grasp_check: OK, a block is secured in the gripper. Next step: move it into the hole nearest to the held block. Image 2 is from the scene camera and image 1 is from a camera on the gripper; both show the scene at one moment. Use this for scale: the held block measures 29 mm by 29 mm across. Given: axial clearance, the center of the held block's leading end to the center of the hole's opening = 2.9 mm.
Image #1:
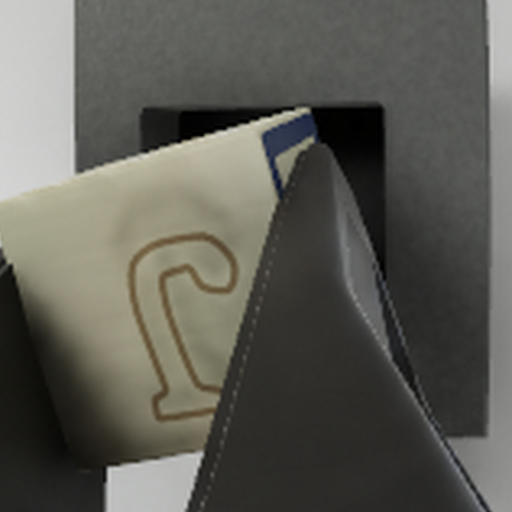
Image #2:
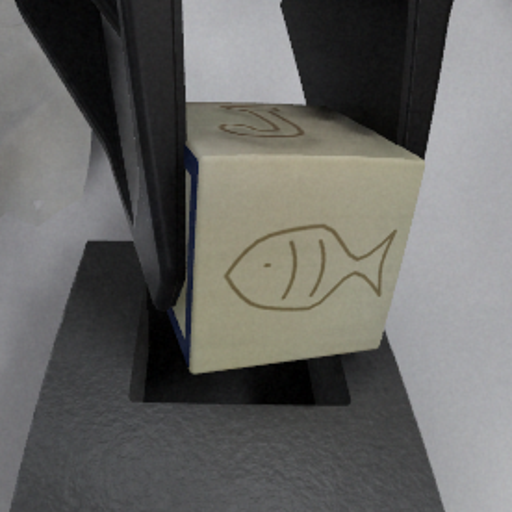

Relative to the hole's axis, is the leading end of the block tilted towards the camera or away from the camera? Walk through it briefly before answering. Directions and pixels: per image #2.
If it were straight, the block would be seen about 52° from end-on
It's seen about 58° from end-on
Its rear end leans 58 - 52 = 6° away from the camera, so its leading end points towards the camera
So: towards
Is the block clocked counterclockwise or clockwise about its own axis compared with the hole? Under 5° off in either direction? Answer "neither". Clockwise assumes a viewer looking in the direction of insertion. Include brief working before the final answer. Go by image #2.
Across its leading end, its midline runs from (167, 316) to (338, 298)
Matched to the hole, that would run from (165, 303) to (345, 310)
So it's rolled about 15° counterclockwise
So: counterclockwise
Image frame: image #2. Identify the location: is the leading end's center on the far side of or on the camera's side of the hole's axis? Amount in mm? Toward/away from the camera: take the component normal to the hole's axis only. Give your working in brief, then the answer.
Image #2: leading end at (257, 306), hole at (237, 330)
Image #1: leading end at (232, 251), hole at (260, 229)
Let g be the gap along the axis, d the offset away from image #2's camera, and s the offset to the right in image #2
s ≈ 2.7 mm
In image #2 it looks 4.0 mm out along the axis: 0.76 g + 0.65 d - 0.01 s = 4.0
In image #1 it looks 1.0 mm across the axis (down is positive): 0.85 d - 0.52 s = 1.0
Solving: g = 2.9 mm, d = 2.8 mm
So: far side, 2.8 mm
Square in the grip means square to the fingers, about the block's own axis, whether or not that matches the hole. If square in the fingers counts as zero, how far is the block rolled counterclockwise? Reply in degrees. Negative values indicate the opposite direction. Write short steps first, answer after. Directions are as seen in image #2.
Across its leading end, its midline runs from (167, 316) to (338, 298)
Square in the fingers, that would run from (166, 314) to (339, 300)
So it's rolled about 2° counterclockwise
So: 2
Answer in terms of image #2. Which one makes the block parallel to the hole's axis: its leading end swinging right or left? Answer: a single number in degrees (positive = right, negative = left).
0
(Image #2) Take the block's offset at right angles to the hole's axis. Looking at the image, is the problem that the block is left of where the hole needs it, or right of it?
It's right of it.
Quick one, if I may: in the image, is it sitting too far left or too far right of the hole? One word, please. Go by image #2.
right
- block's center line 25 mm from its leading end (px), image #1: (171, 303)
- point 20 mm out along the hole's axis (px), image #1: (222, 247)
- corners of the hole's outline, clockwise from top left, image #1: (140, 106), (384, 101), (385, 355), (145, 348)
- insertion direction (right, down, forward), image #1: [0.19, -0.02, 0.98]
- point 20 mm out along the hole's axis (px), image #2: (248, 218)
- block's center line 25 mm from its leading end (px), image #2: (275, 153)
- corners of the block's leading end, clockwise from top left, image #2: (150, 270), (304, 258), (380, 350), (189, 376)
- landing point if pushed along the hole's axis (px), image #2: (255, 320)
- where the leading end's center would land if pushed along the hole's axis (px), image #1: (237, 248)
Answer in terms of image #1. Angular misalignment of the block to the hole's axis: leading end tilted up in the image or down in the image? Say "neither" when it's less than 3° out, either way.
up
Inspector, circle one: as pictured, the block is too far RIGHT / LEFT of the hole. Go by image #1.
Left
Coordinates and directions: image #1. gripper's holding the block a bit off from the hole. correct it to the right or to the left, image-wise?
to the right
